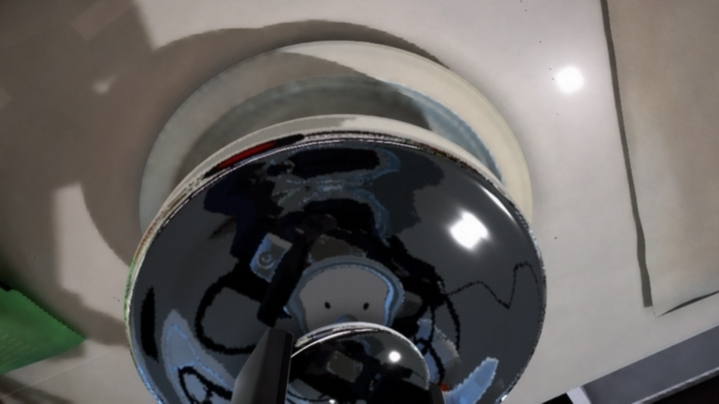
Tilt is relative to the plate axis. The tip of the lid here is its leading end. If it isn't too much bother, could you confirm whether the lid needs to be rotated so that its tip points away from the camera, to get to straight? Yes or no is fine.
No
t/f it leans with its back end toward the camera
true
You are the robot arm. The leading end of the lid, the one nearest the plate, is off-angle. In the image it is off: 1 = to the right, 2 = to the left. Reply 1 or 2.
2
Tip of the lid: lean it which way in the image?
Right
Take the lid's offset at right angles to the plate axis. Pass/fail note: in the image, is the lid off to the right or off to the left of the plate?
Off to the right
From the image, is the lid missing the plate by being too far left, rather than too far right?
No
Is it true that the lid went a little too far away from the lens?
Yes
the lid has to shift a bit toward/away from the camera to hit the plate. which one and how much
toward, 2.4 mm
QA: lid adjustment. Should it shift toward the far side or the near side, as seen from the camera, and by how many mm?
Near side, 2.4 mm
